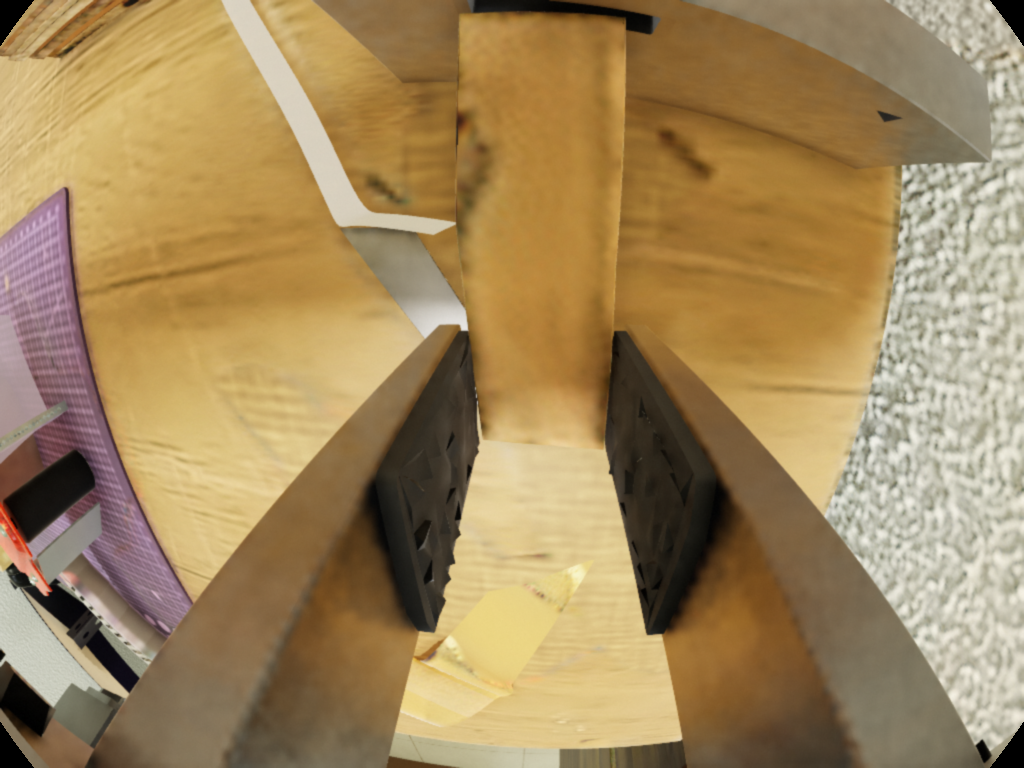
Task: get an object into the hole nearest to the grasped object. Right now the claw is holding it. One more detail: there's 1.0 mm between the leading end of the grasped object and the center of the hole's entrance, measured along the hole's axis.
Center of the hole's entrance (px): (563,11)
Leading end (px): (542,12)
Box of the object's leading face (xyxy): [458, 13, 625, 20]
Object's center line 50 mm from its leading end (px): (542,317)
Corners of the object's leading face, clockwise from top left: (458,13), (625,14), (622,20), (462,19)
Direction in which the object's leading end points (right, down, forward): [-0.01, -0.89, -0.47]
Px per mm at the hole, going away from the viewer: 2.9
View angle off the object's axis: 67°
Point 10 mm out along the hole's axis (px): (558,65)
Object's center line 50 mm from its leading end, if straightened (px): (510,326)
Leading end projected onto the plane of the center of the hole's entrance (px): (542,8)
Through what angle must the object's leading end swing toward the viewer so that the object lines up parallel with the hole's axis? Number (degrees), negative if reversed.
-7
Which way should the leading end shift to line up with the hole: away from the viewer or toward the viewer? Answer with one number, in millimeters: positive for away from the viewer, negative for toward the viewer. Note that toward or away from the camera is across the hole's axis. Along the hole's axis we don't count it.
+1
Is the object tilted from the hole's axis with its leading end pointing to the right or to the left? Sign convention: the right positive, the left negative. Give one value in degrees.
-6
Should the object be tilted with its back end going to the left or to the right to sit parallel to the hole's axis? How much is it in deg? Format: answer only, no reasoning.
Left, 6°
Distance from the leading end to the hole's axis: 3 mm
